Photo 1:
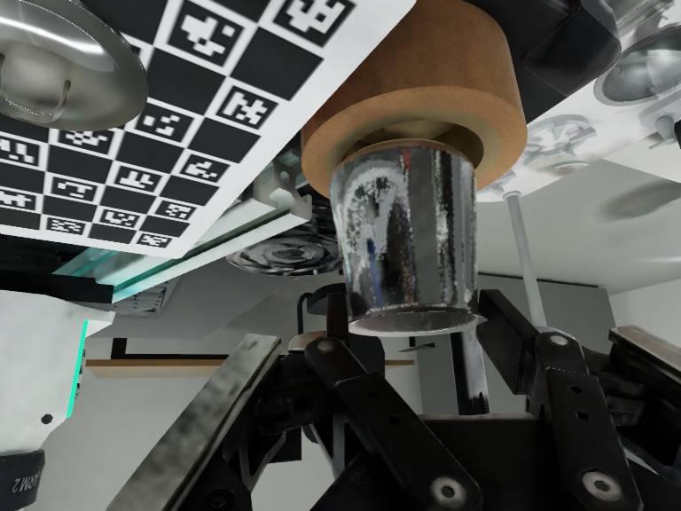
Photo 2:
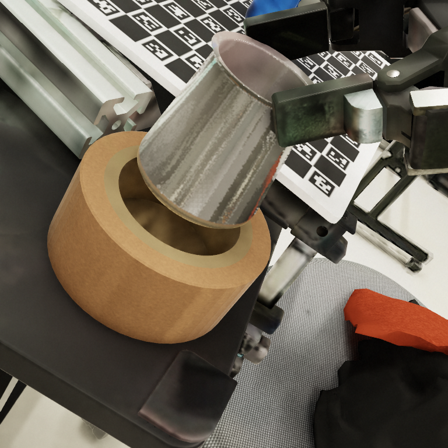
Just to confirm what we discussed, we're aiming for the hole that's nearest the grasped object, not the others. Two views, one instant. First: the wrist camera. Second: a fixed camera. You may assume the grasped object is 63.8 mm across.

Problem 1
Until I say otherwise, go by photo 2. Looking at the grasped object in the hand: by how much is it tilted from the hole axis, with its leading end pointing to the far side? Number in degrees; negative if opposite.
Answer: -1.3
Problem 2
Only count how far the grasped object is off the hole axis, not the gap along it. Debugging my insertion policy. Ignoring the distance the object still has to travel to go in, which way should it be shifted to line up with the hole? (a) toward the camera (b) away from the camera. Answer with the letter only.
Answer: a
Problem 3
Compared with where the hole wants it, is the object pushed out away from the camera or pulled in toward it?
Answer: Pushed out
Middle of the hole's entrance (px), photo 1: [410, 164]
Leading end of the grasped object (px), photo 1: [399, 174]
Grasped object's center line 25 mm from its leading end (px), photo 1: [403, 226]
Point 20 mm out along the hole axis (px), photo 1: [414, 203]
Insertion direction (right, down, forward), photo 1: [-0.04, -0.94, 0.33]
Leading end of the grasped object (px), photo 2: [193, 185]
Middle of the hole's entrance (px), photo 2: [182, 202]
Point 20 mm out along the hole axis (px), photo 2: [201, 172]
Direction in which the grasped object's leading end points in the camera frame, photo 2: [-0.49, 0.67, 0.56]
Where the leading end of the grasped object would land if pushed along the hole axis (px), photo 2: [187, 195]
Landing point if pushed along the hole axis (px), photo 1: [398, 161]
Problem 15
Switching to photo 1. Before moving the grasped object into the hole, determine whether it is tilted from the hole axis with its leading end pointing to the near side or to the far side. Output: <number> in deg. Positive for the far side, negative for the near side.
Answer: 0.6
